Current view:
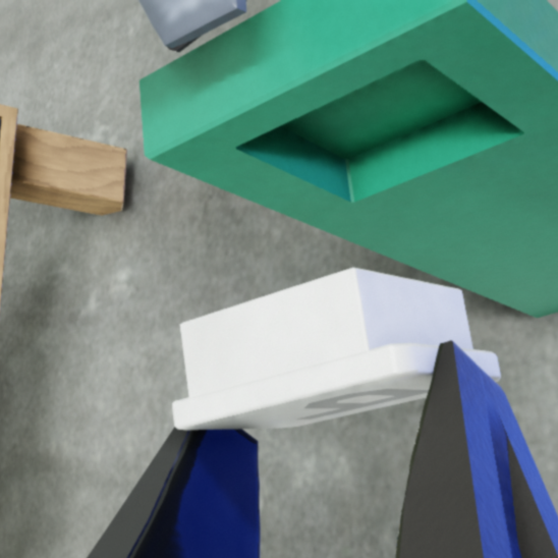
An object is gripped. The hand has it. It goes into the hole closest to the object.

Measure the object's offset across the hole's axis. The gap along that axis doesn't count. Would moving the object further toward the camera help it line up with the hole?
No
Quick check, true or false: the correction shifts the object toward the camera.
False
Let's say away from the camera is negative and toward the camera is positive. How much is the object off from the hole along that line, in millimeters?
+6.9 mm
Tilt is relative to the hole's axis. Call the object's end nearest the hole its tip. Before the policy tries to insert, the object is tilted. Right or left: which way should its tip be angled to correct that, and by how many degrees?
Right, 2 degrees
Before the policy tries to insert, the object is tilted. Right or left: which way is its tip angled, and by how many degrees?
Left, 2 degrees
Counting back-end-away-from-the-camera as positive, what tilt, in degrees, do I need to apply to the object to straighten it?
-6 degrees
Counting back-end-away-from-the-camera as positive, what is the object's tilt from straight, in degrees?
6 degrees
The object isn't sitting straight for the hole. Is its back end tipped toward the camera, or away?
Away
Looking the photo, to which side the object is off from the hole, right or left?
Left
